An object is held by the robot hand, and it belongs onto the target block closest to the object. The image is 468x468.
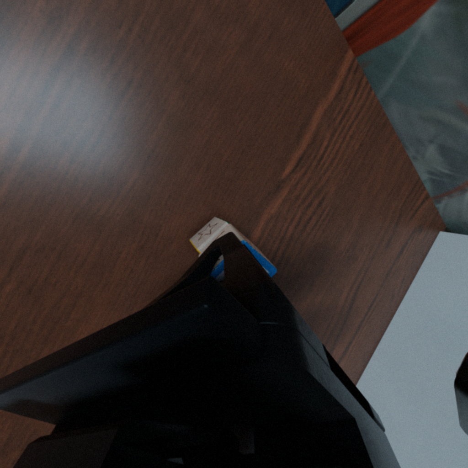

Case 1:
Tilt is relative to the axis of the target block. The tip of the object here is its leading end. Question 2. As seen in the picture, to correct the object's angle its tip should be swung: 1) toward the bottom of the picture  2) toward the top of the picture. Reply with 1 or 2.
1
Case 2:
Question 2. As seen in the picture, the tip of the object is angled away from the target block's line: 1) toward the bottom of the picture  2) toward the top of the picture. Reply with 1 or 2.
2
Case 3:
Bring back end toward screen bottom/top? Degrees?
Toward screen top, 6.6°
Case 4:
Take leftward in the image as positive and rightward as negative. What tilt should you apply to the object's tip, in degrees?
8.7°
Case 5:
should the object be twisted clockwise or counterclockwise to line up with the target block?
clockwise
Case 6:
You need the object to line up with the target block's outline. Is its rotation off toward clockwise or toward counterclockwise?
It's off toward counterclockwise.
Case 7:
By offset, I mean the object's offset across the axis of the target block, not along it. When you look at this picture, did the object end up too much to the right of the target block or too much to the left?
left
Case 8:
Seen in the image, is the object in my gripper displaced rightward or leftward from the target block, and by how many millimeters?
Leftward, 1.5 mm
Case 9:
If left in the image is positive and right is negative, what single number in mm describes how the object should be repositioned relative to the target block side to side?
-1.5 mm
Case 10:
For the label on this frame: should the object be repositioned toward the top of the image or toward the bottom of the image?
Bottom
